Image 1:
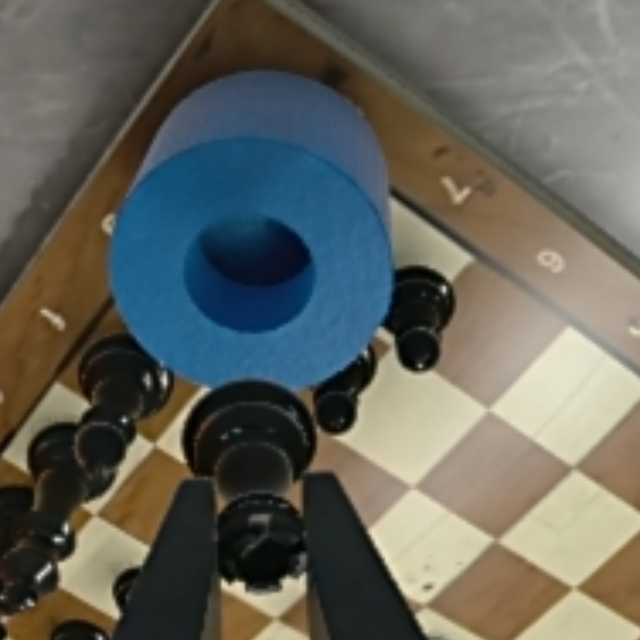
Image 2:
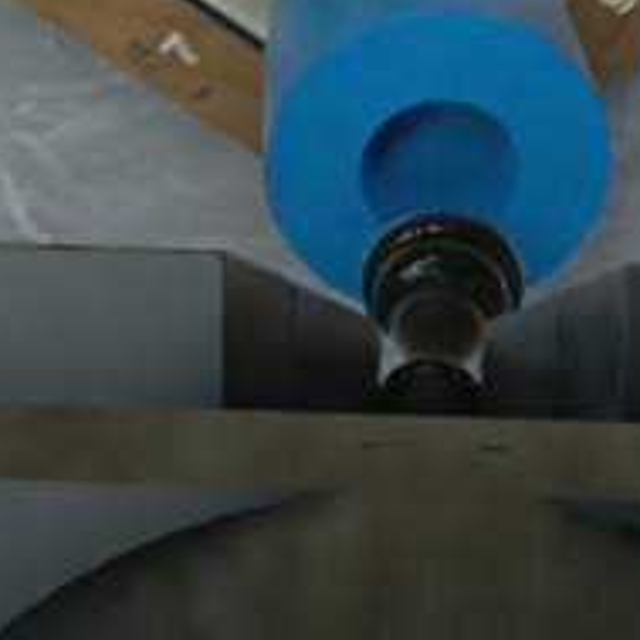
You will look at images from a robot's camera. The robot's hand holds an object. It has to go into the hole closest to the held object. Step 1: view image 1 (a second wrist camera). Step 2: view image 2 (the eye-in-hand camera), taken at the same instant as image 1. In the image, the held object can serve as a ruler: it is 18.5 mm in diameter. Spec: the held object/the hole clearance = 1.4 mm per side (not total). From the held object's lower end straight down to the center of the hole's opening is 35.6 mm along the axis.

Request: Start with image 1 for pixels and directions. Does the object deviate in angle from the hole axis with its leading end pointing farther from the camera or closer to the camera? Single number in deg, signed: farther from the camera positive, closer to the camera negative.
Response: 4
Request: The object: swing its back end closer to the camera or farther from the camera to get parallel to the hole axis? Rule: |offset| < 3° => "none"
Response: Farther
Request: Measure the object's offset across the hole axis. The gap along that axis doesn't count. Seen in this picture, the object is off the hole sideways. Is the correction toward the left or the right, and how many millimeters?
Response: Toward the left, 4 mm
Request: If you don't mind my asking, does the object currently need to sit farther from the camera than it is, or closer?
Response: closer
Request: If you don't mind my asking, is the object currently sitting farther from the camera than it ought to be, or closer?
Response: farther
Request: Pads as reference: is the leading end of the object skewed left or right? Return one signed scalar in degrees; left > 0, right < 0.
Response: 2
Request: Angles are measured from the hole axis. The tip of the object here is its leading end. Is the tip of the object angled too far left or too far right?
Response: Too far left
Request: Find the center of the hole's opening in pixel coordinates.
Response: (249, 275)
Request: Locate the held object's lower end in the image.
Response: (248, 433)
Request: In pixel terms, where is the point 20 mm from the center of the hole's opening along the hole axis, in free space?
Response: (236, 335)
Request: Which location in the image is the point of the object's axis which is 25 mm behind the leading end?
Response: (260, 543)
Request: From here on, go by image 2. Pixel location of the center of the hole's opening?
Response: (439, 171)
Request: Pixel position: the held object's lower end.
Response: (443, 275)
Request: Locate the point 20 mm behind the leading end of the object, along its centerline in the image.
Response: (432, 387)
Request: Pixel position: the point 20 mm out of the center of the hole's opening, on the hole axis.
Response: (453, 252)
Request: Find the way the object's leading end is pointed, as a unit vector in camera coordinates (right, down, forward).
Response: [0.07, -0.49, 0.87]
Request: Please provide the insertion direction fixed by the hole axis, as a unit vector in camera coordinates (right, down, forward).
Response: [-0.07, -0.45, 0.89]
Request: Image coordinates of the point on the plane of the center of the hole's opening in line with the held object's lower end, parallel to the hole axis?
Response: (419, 127)
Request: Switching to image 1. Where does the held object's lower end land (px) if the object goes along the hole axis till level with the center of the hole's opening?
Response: (268, 312)
